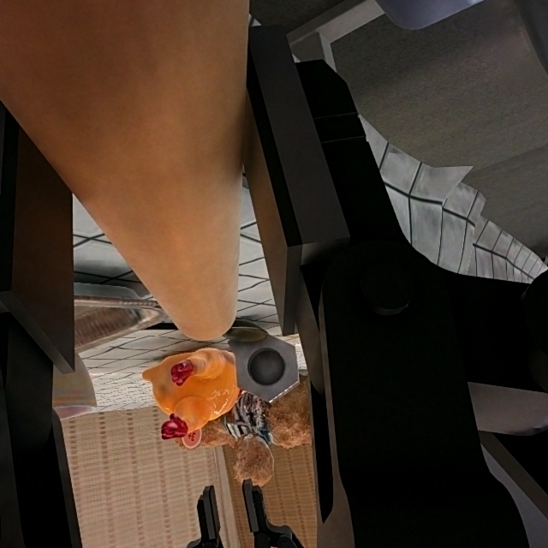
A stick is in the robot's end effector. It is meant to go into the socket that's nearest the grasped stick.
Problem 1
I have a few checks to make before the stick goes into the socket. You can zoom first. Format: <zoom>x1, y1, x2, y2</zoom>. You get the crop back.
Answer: <zoom>90, 220, 370, 500</zoom>
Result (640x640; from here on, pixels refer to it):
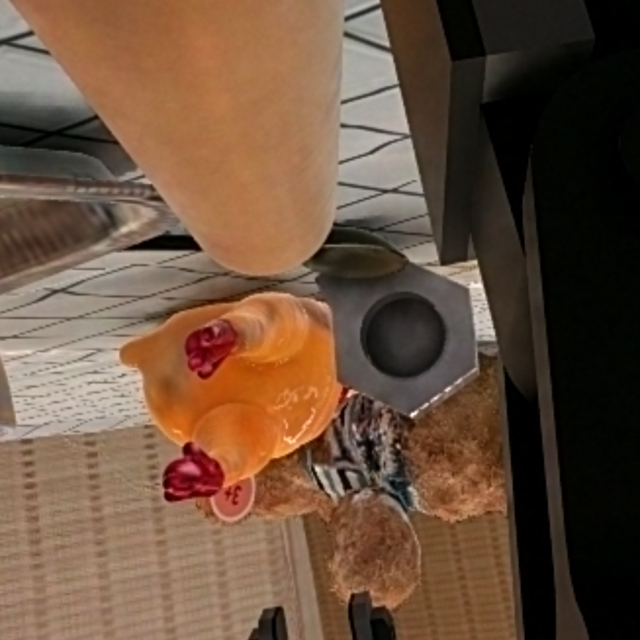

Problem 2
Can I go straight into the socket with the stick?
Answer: Not yet. Tilt the stick's back end 7.7° left, pivoting on its leading end. Shift the stick 0.65 cm right and 0.29 cm down in the image. Then slide it straight in.

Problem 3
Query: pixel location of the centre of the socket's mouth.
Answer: (402, 334)

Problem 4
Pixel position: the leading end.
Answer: (261, 201)

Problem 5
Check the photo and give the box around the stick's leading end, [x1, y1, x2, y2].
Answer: [186, 129, 336, 276]

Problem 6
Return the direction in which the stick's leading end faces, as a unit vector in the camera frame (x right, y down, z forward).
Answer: [-0.07, 0.21, 0.98]

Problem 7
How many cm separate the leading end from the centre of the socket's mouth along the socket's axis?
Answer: Can't tell exactly when looking along the axis: about 21.70 to 26.70 cm. A side view would settle it.

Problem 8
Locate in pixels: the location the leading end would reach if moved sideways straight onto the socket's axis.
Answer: (296, 217)

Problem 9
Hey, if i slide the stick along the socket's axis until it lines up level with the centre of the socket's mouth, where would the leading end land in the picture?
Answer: (384, 326)
